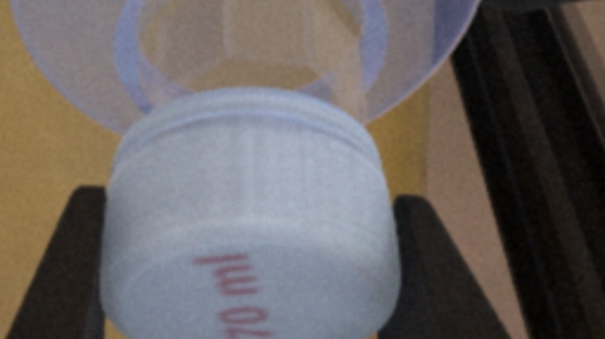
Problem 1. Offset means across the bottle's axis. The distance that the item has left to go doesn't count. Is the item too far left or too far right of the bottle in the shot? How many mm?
Left, 1 mm
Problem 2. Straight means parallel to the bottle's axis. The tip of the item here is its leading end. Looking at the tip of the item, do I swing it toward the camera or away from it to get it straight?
Away
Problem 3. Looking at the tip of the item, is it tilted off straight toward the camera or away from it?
Toward
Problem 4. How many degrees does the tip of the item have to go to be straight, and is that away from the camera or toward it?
8°, away from the camera
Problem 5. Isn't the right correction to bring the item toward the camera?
Yes
